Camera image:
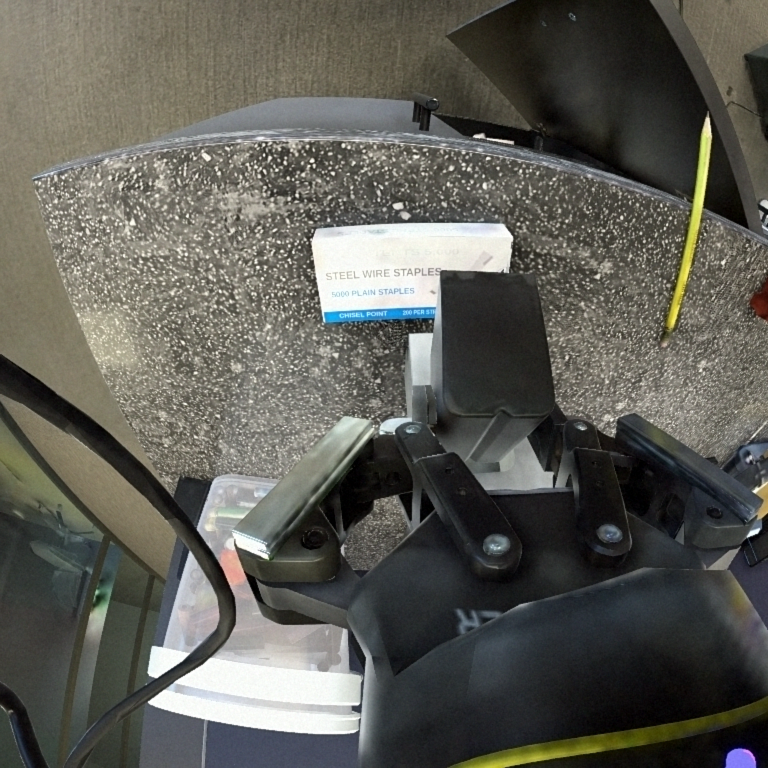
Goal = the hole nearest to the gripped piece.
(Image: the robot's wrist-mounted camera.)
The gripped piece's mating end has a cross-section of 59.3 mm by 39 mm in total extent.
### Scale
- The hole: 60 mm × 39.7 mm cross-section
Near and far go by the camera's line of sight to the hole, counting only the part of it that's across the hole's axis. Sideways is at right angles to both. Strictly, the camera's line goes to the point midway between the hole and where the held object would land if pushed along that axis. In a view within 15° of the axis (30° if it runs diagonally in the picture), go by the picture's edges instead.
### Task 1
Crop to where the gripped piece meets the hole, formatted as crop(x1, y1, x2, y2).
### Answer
crop(370, 260, 690, 580)
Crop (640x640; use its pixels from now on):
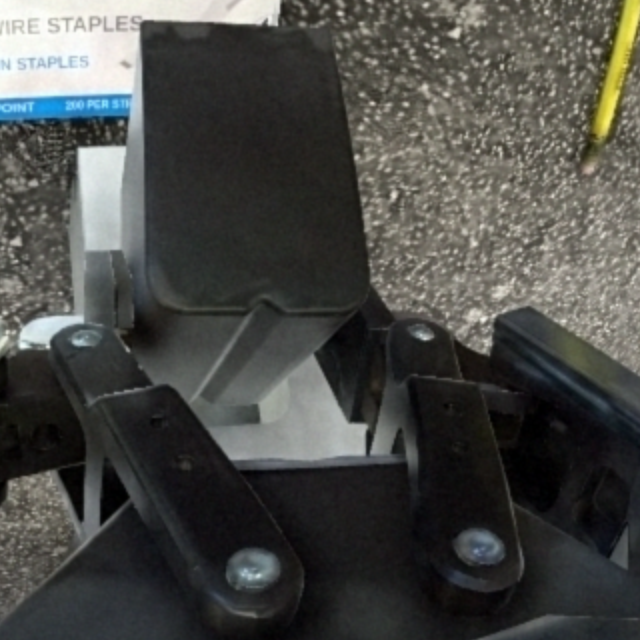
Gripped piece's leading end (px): (196, 293)
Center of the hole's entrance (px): (204, 319)
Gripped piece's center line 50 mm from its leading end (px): (233, 207)
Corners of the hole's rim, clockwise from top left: (121, 225), (259, 221), (294, 422), (138, 431)
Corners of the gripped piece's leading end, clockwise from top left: (120, 189), (261, 193), (274, 407), (119, 406)
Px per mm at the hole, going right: 3.8
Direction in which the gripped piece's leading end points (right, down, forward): [0.05, 0.39, 0.92]
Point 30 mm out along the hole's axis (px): (224, 260)
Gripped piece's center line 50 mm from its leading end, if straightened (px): (230, 177)
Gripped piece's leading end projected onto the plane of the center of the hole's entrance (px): (191, 307)

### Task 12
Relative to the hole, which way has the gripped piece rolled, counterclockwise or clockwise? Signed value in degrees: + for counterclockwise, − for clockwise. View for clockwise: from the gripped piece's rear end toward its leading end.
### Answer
-4

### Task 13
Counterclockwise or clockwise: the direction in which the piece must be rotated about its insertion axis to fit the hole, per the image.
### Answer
counterclockwise

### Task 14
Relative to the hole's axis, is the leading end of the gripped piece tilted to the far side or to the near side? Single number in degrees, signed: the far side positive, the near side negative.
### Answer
8

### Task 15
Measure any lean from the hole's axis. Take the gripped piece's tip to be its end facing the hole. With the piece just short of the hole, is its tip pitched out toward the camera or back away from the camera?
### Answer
Back away from the camera

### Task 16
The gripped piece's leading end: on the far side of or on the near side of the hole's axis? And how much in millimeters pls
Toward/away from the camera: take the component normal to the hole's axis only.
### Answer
Far side, 2.1 mm

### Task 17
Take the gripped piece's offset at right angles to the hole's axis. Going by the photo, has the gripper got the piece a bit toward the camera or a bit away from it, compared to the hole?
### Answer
A bit away from the camera, 2.1 mm.

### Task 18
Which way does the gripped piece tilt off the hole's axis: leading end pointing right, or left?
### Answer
Left

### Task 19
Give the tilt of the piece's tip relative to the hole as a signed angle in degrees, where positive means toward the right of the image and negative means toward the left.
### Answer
-3°
